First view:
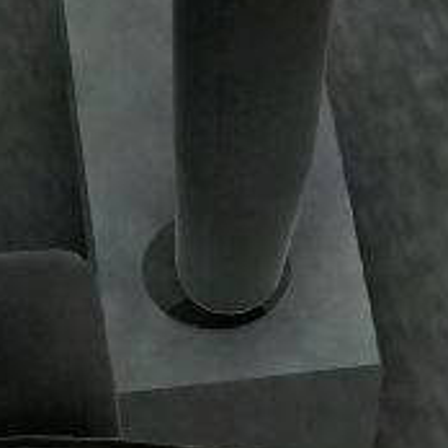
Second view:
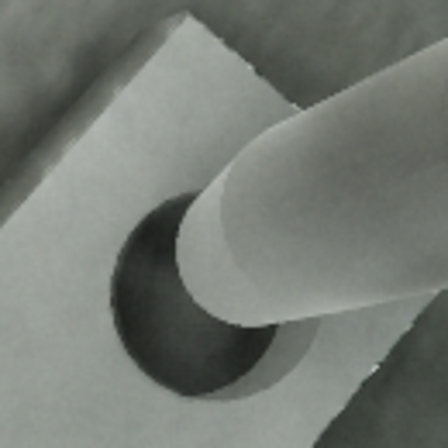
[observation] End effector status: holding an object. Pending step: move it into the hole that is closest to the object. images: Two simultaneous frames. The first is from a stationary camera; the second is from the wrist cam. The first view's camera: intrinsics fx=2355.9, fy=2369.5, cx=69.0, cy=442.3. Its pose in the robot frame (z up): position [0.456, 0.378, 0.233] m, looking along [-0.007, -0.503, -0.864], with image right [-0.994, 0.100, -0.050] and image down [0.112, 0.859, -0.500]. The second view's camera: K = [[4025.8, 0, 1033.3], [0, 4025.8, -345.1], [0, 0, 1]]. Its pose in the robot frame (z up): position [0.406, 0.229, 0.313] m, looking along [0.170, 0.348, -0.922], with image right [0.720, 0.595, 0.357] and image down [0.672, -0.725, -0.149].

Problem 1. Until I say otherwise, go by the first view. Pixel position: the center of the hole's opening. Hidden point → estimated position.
(216, 268)
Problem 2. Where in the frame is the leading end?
(227, 275)
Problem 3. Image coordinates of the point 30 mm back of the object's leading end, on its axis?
(249, 92)
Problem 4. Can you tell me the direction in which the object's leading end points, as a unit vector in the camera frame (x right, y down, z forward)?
[0.01, 0.41, 0.91]
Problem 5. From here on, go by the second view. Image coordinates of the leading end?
(244, 254)
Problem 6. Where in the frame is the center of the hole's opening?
(218, 294)
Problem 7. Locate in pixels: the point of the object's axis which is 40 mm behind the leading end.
(409, 166)
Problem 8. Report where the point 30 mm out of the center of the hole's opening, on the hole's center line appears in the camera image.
(308, 292)
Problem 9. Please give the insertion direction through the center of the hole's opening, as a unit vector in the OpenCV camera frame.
[-0.36, 0.15, 0.92]
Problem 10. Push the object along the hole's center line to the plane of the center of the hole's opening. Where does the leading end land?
(237, 254)
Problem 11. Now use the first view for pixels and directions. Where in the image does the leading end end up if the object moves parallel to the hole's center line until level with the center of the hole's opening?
(227, 291)
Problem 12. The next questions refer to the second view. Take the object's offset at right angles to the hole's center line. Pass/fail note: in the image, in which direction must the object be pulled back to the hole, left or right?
Left
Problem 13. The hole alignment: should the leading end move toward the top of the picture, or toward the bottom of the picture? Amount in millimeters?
down, 2 mm
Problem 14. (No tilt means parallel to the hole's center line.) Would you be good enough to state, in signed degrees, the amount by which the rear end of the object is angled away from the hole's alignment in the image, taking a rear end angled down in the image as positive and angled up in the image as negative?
-6°
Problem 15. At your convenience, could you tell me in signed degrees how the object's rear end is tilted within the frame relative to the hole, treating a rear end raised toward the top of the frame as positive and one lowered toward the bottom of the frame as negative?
+6°
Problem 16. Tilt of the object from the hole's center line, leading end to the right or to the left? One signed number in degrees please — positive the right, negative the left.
-2
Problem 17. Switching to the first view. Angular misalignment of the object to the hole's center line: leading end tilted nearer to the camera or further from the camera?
further
